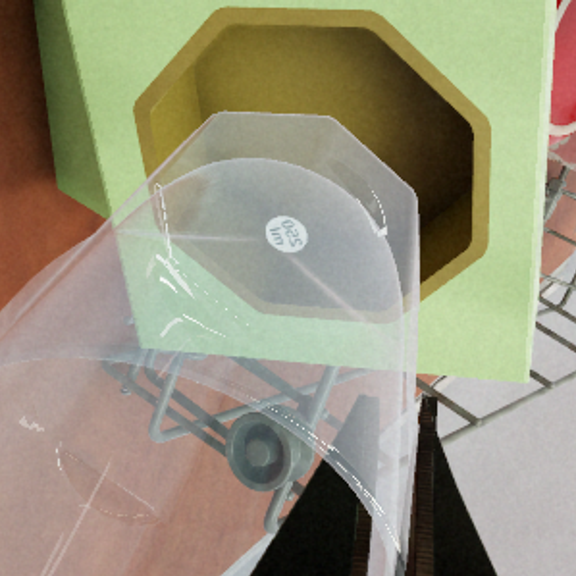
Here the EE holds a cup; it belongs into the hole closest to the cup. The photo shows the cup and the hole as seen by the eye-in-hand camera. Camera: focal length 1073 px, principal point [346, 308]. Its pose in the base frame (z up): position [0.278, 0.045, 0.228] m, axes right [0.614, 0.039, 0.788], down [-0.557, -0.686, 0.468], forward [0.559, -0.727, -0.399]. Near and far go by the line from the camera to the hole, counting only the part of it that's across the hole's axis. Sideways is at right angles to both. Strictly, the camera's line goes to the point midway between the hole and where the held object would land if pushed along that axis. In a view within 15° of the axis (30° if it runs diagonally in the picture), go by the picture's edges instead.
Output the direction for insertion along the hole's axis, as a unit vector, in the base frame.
[0.89, -0.14, -0.43]

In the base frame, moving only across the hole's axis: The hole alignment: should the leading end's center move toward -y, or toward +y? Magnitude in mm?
11.0 mm +y

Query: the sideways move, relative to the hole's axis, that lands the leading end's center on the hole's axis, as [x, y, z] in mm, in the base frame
[3.0, 11.0, 2.6]

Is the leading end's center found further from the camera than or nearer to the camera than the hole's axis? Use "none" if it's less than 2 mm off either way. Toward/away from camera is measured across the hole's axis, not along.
Further

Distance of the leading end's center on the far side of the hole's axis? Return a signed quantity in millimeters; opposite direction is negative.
11.7

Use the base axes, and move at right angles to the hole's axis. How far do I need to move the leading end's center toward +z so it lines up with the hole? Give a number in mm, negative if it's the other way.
2.6

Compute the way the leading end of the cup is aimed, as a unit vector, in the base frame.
[0.89, -0.14, -0.43]
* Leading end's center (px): [288, 229]
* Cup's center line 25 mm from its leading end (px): [259, 295]
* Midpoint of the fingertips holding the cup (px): [391, 440]
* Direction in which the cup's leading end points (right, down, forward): [0.20, -0.60, 0.77]
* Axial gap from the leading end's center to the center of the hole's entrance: 5.0 mm
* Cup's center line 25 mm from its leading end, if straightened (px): [258, 295]
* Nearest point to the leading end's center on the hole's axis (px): [306, 191]
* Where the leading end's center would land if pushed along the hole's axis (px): [293, 217]
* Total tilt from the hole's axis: 0 deg
